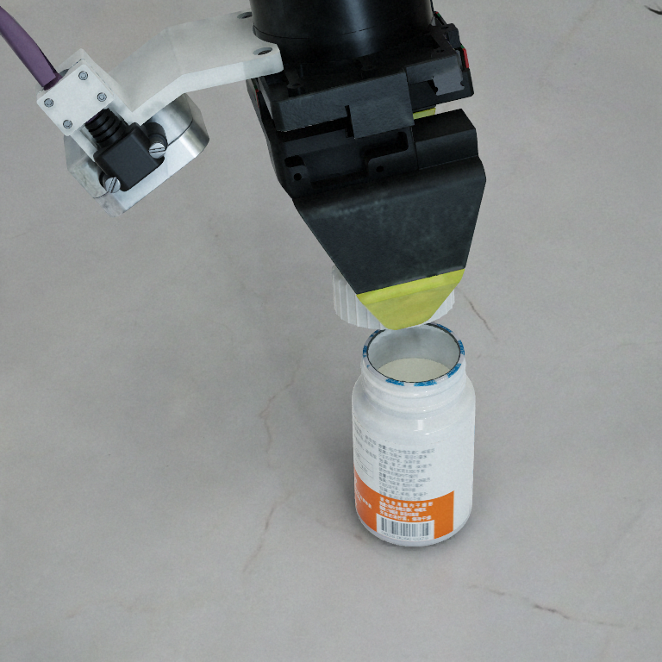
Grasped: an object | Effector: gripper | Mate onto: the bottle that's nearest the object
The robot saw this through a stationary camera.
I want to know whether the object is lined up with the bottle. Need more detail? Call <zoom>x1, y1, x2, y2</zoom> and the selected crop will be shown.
<zoom>230, 200, 460, 430</zoom>
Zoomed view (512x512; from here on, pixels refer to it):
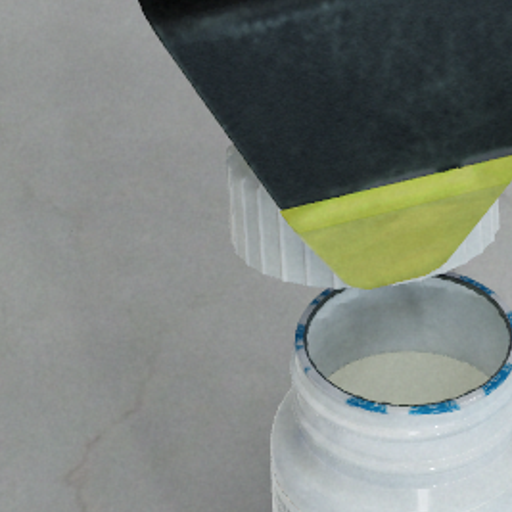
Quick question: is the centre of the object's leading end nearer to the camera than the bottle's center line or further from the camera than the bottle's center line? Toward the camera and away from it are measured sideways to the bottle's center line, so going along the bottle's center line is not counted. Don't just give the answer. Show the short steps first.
Leading end at (365, 231), bottle at (407, 336)
Gap along the axis ≈ 12.2 mm
Pushed straight on, it lands at (365, 290)
Its miss has a component of 46.2 px further from the camera
Scale that way ≈ 4.14 px/mm
Offset = 46.2 / 4.14 = 11.2 mm
Answer: further
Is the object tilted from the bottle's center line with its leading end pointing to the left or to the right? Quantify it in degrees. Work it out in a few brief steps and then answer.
Leading end at (365, 231)
10 mm back along its center line: (361, 173)
If it were straight, that would be at (364, 181)
The difference has a component of 3.5 px to the left
At about 6.45 px/mm, that's 3.5 / 6.45 = 0.5 mm
Its rear end leans asin(0.5 / 10) = 3° that way, so its leading end points to the right
Answer: 3 degrees right
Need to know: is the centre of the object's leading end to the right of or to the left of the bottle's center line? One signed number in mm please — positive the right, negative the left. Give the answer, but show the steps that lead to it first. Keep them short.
Leading end at (365, 231), bottle at (407, 336)
Gap along the axis ≈ 12.2 mm
Pushed straight on, it lands at (365, 290)
Its miss has a component of 41.6 px to the left
Scale that way ≈ 6.37 px/mm
Offset = 41.6 / 6.37 = 6.5 mm
Answer: -6.5
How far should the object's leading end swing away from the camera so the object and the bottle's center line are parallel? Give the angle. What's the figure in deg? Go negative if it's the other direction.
14
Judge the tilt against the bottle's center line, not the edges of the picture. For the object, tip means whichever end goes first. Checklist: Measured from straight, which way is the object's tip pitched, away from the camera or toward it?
The tip is pitched 14° toward the camera.
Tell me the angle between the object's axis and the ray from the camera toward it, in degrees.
65
